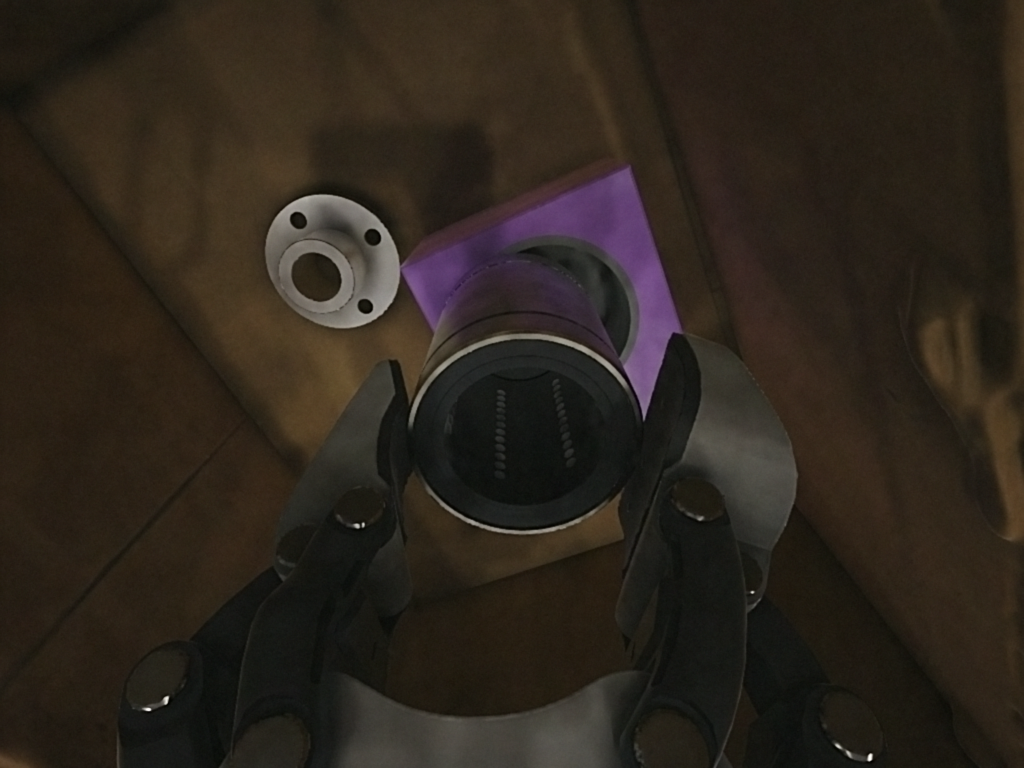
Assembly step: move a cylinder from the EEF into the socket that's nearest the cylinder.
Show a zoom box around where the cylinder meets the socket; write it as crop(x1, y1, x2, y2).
crop(280, 140, 710, 570)
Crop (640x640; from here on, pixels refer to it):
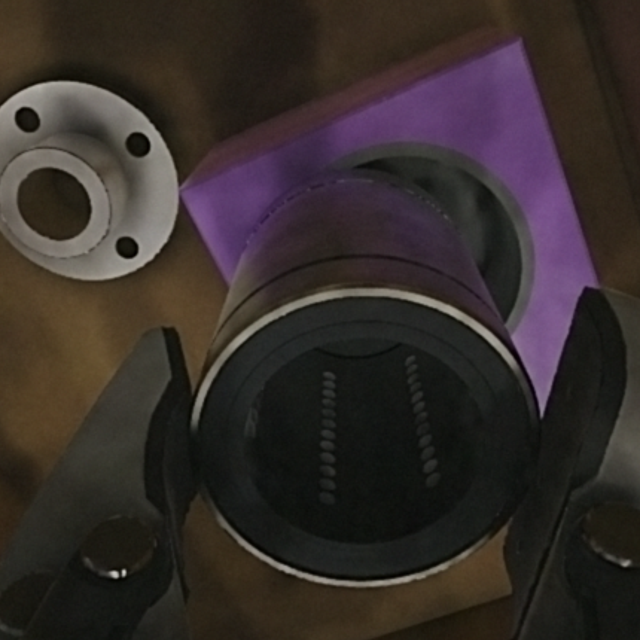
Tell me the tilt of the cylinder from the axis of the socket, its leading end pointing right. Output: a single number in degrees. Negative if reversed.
-0.8
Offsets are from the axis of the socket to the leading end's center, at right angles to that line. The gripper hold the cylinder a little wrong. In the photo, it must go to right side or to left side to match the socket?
Right side
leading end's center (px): [354, 282]
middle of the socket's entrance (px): [402, 276]
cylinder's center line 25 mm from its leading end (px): [357, 327]
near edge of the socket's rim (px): [392, 156]
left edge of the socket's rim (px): [284, 288]
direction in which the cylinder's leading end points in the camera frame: [-0.01, -0.44, 0.90]
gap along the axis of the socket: 2.2 mm
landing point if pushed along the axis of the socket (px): [354, 279]
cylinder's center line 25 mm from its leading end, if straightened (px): [355, 327]
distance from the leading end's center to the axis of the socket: 10.7 mm
